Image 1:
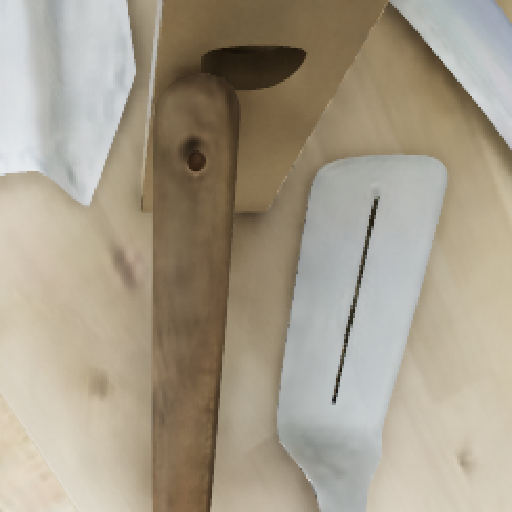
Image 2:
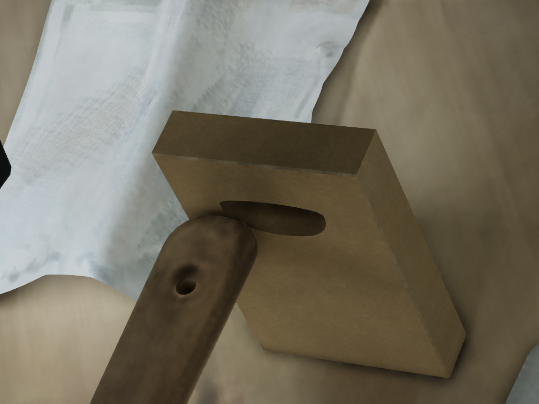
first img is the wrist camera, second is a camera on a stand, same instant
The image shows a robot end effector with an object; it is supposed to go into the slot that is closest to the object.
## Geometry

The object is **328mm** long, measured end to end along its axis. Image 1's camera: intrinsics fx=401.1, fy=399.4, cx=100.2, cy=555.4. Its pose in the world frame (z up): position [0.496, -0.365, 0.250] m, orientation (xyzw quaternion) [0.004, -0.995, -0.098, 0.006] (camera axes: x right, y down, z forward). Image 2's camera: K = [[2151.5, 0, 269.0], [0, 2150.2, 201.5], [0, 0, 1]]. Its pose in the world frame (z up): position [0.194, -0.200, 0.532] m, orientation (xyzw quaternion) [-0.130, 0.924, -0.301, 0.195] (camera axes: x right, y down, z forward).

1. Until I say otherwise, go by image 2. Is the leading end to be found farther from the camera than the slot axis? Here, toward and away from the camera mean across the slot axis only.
yes
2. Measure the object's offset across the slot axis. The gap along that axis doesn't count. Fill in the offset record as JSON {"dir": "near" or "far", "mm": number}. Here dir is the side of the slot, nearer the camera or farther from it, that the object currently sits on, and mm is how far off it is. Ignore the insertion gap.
{"dir": "far", "mm": 11}
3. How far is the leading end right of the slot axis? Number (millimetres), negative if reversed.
-12
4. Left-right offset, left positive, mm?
12 mm
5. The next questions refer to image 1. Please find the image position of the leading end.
x=196, y=87
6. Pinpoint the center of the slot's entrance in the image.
x=249, y=69
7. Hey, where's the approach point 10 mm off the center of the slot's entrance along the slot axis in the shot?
x=247, y=106
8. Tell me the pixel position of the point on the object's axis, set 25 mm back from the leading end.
x=193, y=176
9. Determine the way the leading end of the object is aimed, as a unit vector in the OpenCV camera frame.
[0.00, -0.98, -0.18]
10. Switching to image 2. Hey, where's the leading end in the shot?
x=225, y=226
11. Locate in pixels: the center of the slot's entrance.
x=275, y=219
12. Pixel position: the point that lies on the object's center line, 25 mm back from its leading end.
x=191, y=299
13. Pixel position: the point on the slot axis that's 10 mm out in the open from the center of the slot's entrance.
x=262, y=248
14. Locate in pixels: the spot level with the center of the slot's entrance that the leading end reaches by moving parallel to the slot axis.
x=228, y=220
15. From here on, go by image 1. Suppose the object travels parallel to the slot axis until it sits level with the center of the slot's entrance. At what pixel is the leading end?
x=197, y=79
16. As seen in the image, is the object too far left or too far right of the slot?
Too far left
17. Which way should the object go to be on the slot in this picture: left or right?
right
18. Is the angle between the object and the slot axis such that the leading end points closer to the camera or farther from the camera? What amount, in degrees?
1° farther
